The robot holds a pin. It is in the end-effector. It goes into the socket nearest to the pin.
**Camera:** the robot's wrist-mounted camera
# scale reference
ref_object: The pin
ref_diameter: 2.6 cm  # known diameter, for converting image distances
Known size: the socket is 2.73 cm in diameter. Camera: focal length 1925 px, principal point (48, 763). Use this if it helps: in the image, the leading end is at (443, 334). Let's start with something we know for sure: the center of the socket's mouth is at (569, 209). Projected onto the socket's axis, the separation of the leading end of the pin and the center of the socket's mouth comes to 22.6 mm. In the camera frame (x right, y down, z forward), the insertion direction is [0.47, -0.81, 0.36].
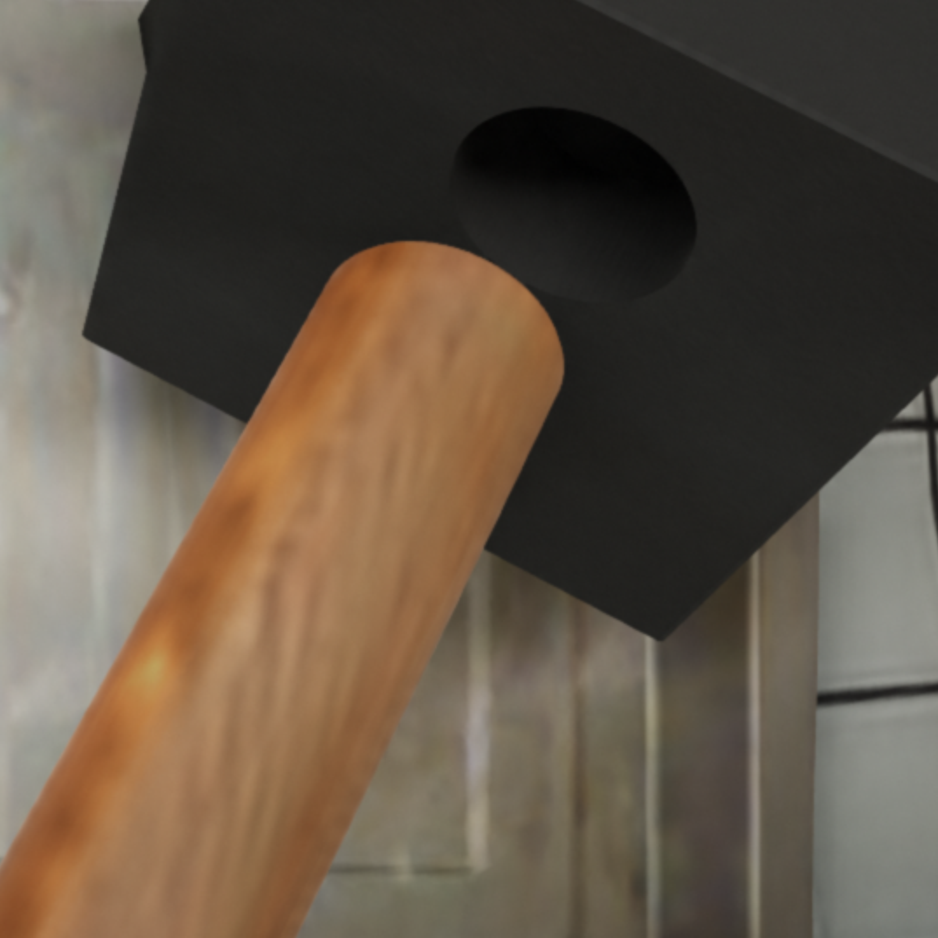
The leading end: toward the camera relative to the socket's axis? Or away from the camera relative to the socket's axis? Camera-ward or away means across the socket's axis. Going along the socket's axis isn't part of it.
Toward
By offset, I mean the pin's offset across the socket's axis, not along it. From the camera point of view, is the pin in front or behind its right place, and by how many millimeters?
In front, 1.1 mm
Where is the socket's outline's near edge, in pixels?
(616, 124)
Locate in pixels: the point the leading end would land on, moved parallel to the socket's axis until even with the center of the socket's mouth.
(526, 180)
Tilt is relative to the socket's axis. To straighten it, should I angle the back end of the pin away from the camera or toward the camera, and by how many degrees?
Away from the camera, 3.9 degrees
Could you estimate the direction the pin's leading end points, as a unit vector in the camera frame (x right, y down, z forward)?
[0.45, -0.79, 0.42]
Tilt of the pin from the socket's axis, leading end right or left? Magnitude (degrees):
0.7° left
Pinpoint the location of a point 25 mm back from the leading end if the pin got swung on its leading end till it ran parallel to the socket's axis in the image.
(343, 520)
